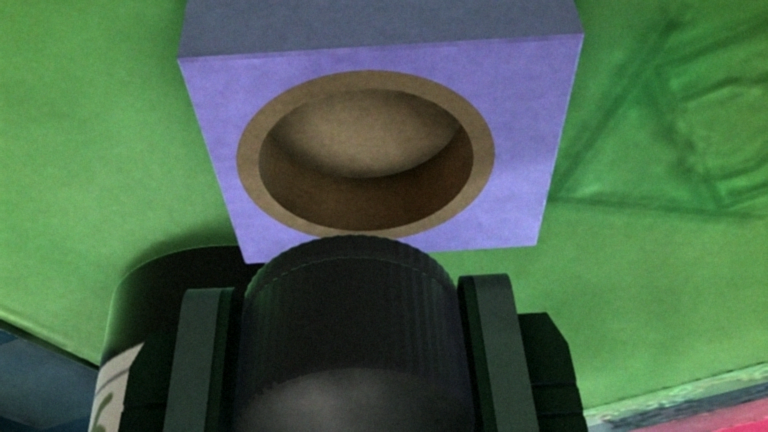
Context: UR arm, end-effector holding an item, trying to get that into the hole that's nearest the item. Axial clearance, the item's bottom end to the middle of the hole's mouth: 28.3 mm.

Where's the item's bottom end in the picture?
(352, 307)
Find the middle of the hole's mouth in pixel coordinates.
(366, 168)
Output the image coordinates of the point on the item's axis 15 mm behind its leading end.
(353, 390)
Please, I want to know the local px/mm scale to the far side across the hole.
3.7
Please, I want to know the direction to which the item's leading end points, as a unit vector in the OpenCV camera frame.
[-0.05, -0.68, 0.74]
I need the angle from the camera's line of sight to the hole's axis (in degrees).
49
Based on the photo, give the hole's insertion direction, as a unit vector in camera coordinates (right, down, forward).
[-0.05, -0.80, 0.60]
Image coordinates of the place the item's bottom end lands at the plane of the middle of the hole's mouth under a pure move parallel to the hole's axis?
(347, 167)
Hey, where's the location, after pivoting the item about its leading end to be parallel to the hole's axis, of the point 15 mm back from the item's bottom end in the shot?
(354, 399)
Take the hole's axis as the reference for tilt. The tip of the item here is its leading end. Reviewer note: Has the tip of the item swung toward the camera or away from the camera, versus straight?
The tip has swung 10° away from the camera.
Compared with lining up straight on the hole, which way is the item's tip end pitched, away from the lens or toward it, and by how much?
Away from the lens, 10°
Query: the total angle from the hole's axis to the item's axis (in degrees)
10
